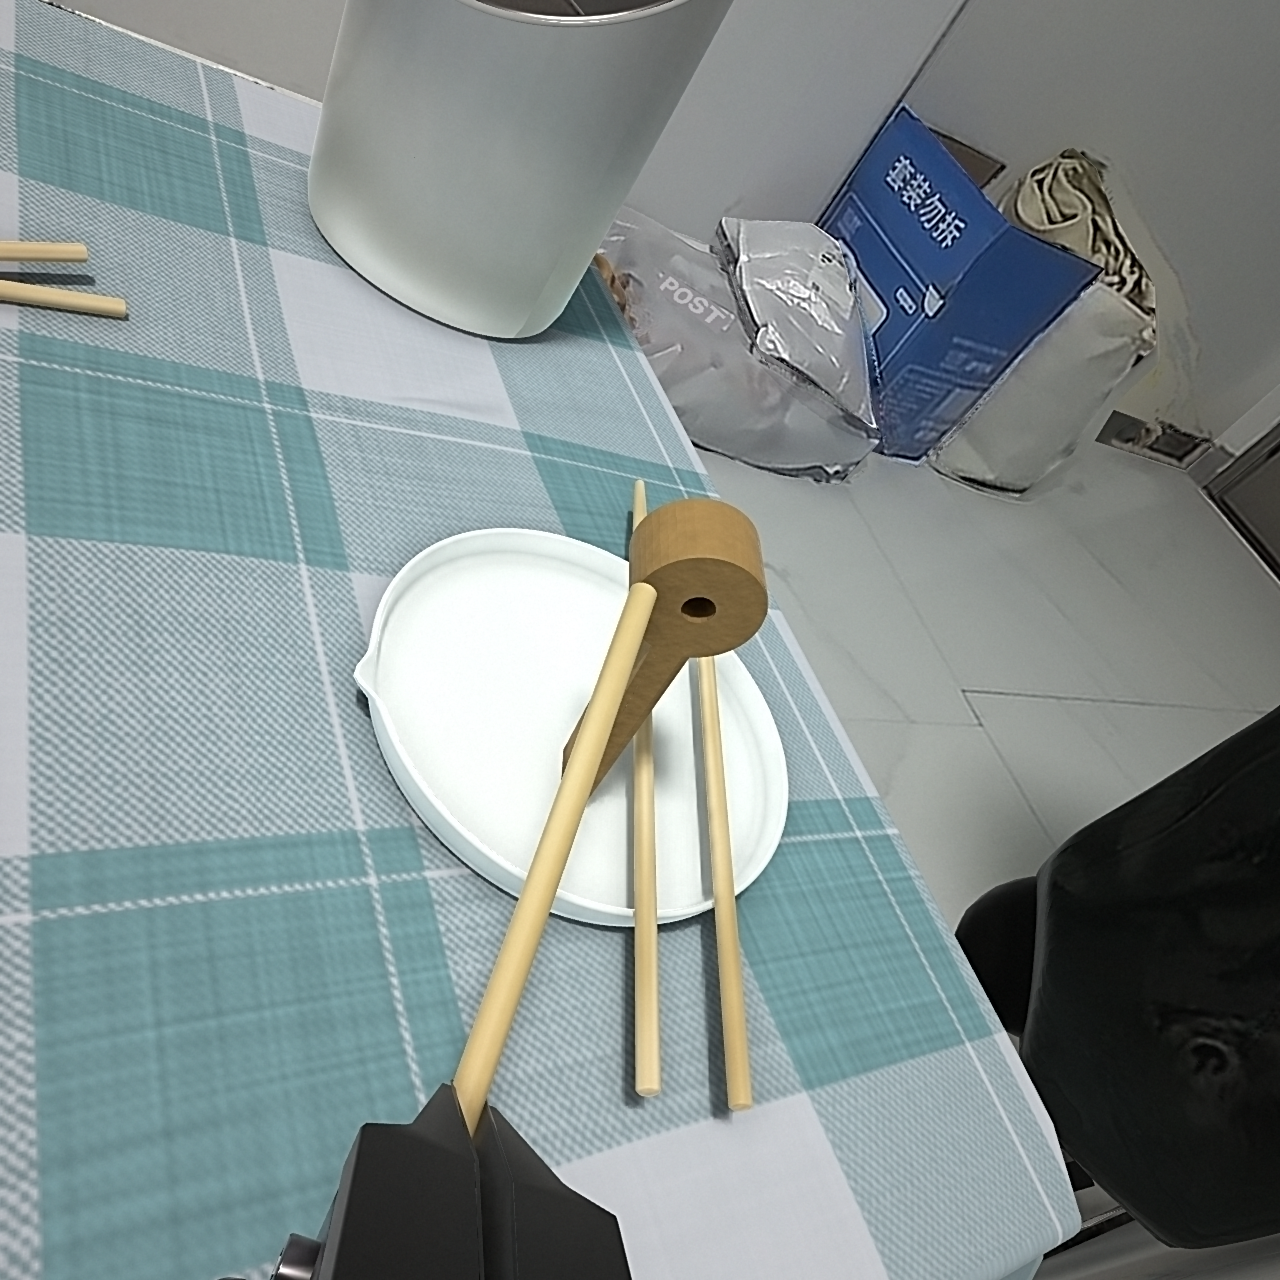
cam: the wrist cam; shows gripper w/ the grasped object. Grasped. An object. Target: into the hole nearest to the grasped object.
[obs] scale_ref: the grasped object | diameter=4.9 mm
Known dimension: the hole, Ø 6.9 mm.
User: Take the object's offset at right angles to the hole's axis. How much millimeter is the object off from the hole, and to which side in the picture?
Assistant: 10.0 mm to the left
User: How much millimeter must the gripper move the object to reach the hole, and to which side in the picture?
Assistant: 10.0 mm to the right
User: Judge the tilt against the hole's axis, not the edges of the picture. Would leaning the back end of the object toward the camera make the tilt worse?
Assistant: No
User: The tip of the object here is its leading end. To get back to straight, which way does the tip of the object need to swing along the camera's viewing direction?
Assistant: Away from the camera
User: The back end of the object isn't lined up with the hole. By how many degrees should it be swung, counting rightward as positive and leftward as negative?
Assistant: +17°
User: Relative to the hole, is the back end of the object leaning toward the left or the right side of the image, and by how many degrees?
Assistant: Toward the left side, 17 degrees
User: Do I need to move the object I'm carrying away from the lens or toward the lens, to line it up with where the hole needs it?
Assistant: I need to move it away from the lens.
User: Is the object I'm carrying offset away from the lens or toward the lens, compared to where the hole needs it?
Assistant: It's offset toward the lens.
